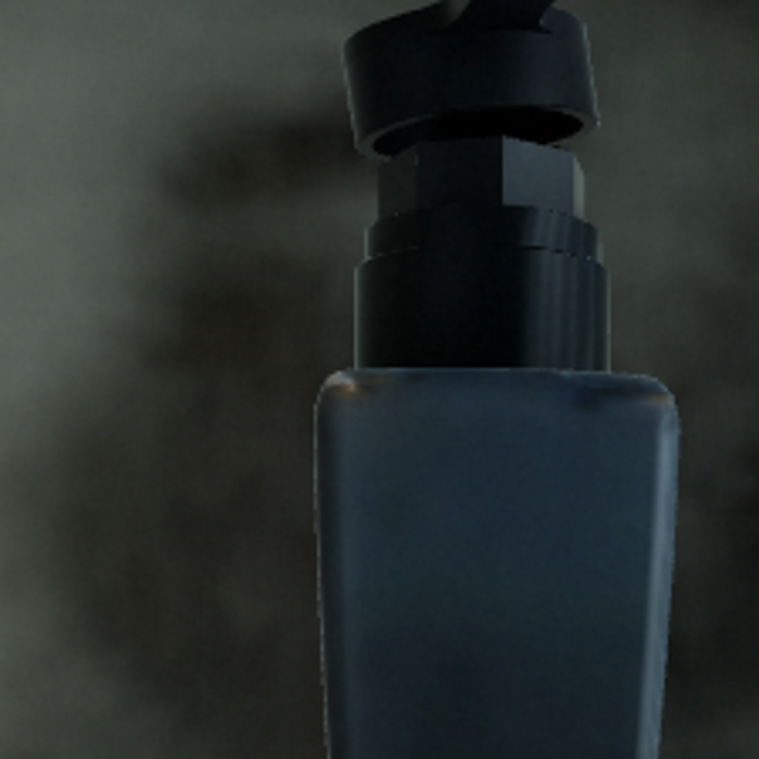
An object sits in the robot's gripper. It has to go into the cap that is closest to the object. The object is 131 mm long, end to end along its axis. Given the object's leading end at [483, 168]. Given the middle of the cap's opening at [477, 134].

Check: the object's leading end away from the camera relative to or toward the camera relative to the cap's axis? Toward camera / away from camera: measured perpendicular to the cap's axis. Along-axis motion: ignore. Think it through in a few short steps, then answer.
Leading end at [483, 168], cap at [477, 134]
Gap along the axis ≈ 5.7 mm
Pushed straight in, it lands at [477, 127]
Its miss has a component of 7.0 px toward the camera
Scale that way ≈ 1.74 px/mm
Offset = 7.0 / 1.74 = 4.0 mm
Final answer: toward

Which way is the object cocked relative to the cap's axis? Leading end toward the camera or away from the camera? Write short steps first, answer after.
If it were straight, the object would be seen about 78° from end-on
It's seen about 71° from end-on
Its tail end leans 78 - 71 = 7° toward the camera, so its leading end points away from the camera
Final answer: away

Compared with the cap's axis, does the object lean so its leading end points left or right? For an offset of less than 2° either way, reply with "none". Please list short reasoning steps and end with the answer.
Leading end at [483, 168]
50 mm back along its center line: [481, 547]
If it were straight, that would be at [528, 537]
The difference has a component of 46.3 px left
At about 7.74 px/mm, that's 46.3 / 7.74 = 6.0 mm
Its tail end leans asin(6.0 / 50) = 7° that way, so its leading end points right
Final answer: right

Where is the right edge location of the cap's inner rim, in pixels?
[584, 126]

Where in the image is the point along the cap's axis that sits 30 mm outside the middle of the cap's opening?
[506, 347]

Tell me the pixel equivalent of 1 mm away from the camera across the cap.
1.7
